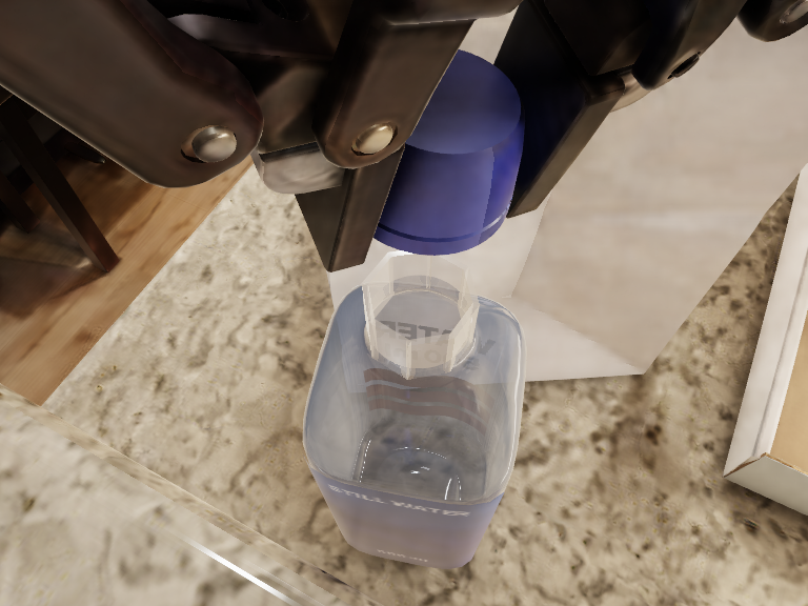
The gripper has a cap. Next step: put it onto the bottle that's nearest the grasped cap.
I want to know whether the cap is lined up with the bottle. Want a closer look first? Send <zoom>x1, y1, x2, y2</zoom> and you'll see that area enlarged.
<zoom>220, 40, 640, 460</zoom>
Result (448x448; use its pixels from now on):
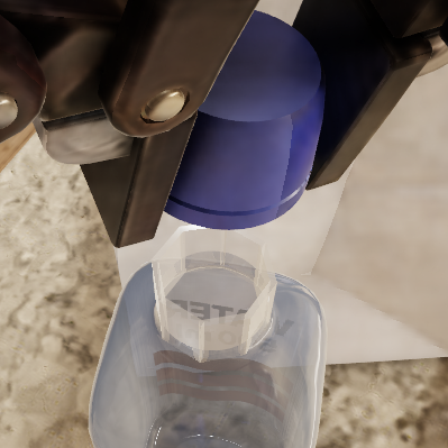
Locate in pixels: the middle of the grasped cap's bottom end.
(218, 159)
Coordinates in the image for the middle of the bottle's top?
(213, 270)
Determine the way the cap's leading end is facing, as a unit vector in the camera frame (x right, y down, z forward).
[-0.11, 0.53, 0.84]
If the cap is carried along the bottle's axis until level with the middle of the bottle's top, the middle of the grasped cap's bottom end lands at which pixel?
(214, 251)
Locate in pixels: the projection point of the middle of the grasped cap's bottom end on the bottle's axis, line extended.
(216, 180)
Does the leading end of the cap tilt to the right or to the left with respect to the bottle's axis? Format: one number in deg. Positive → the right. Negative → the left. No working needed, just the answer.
-6.2
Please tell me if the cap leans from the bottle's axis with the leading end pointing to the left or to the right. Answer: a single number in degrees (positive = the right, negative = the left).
-6.2
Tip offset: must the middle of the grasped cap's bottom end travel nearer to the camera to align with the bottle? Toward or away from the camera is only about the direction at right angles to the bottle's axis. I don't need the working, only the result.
Yes
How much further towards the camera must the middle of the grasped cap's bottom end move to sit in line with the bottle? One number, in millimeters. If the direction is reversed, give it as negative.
5
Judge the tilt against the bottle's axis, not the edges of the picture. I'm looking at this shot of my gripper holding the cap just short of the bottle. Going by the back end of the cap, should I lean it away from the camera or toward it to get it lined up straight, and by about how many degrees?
Toward the camera, 1.8°
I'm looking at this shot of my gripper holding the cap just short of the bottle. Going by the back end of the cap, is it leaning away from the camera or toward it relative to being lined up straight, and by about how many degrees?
Away from the camera, 1.8°
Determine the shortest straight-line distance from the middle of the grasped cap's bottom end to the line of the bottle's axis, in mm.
5
